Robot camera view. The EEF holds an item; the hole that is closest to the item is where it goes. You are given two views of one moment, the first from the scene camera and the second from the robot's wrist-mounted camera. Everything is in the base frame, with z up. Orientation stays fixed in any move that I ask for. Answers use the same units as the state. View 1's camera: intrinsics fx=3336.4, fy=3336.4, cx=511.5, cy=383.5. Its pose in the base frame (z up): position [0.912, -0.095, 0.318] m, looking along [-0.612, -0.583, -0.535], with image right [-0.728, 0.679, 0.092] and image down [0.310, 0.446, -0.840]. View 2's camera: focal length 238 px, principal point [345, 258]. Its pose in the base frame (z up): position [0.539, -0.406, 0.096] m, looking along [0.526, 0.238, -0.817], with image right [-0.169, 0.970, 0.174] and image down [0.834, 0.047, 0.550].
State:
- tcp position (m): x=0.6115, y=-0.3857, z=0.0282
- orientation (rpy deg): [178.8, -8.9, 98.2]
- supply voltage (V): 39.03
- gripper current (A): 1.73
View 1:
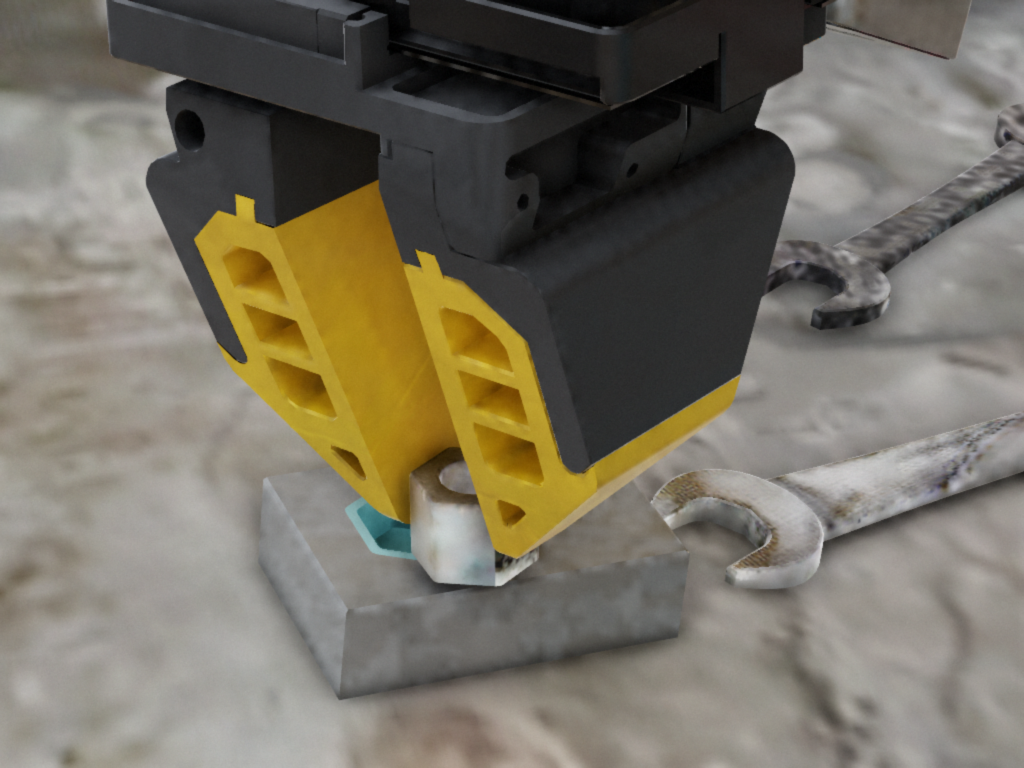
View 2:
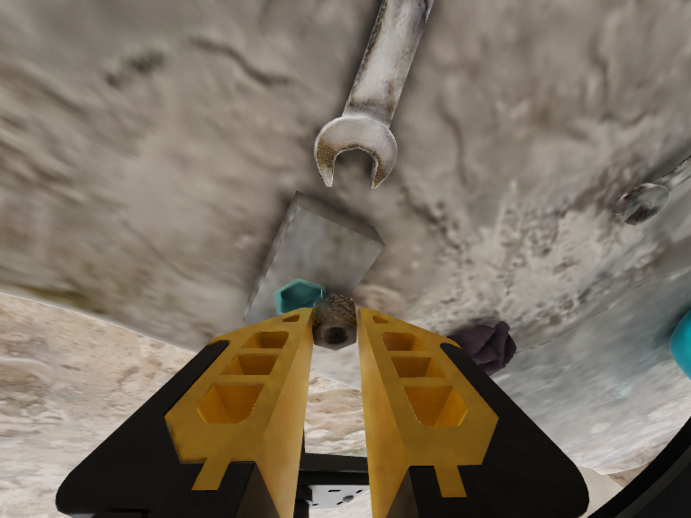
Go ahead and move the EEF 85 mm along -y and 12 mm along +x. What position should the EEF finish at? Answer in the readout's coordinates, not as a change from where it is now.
x=0.6235, y=-0.4707, z=0.0282
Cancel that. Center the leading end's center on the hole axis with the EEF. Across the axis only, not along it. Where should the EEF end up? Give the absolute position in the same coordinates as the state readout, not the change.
x=0.6092, y=-0.4001, z=0.0282
